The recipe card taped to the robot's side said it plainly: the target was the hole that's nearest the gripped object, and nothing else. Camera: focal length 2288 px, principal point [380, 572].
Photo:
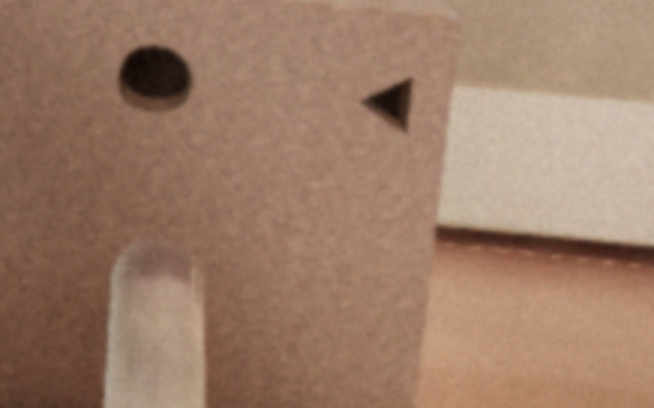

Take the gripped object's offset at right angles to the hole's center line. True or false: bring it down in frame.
False
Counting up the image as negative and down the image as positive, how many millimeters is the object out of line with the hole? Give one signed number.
+5 mm
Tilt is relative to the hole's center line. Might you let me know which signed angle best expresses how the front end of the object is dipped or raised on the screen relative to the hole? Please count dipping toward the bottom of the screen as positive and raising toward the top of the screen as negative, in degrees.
-17°
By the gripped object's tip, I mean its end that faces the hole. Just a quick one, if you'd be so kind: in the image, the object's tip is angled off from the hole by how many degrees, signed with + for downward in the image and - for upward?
-17°
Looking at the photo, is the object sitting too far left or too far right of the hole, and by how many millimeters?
Too far right, 3 mm
